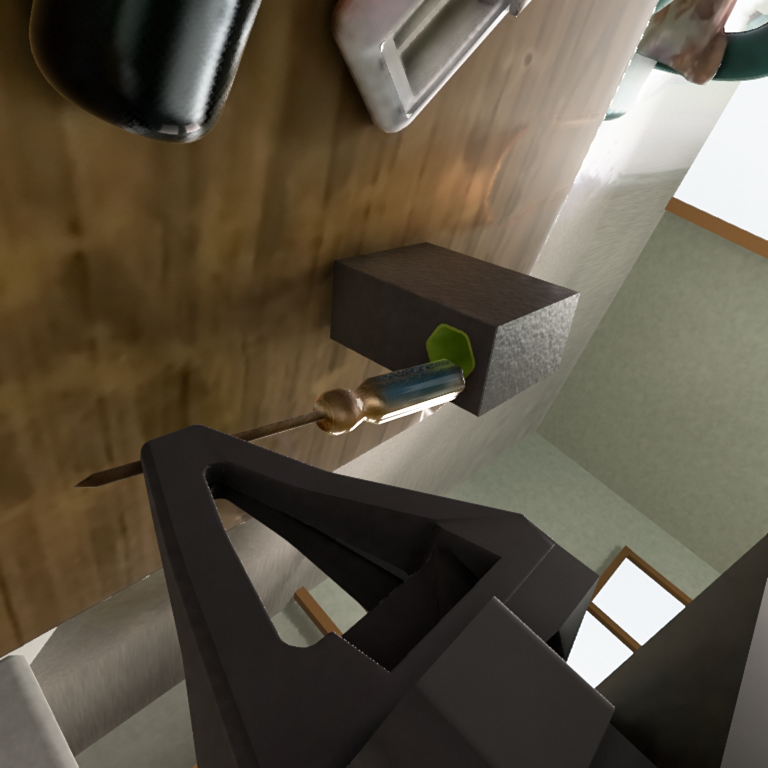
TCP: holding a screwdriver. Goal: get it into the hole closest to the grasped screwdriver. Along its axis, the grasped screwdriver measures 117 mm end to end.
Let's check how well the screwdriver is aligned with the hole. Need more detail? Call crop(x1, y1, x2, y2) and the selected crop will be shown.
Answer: crop(340, 280, 560, 500)
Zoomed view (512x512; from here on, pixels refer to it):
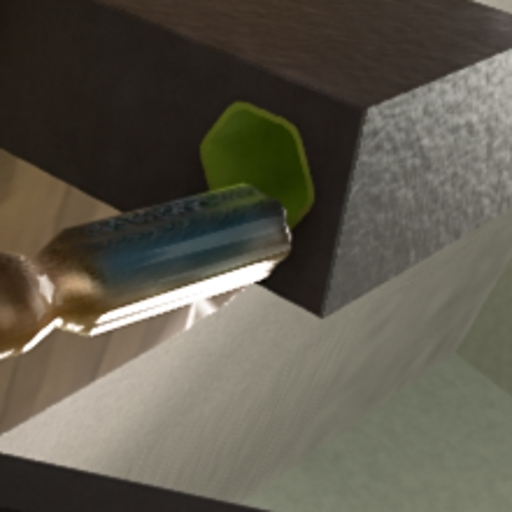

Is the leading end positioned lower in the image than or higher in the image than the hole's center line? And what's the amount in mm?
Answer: 7.7 mm lower

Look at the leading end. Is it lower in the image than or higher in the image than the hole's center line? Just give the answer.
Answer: Lower

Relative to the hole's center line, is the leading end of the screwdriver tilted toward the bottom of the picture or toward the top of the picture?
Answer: Down
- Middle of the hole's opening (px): (255, 173)
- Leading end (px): (266, 226)
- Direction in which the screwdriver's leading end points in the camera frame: [0.72, -0.19, 0.67]
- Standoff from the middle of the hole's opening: 2.0 mm
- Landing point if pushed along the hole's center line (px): (274, 222)
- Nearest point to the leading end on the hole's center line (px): (247, 176)
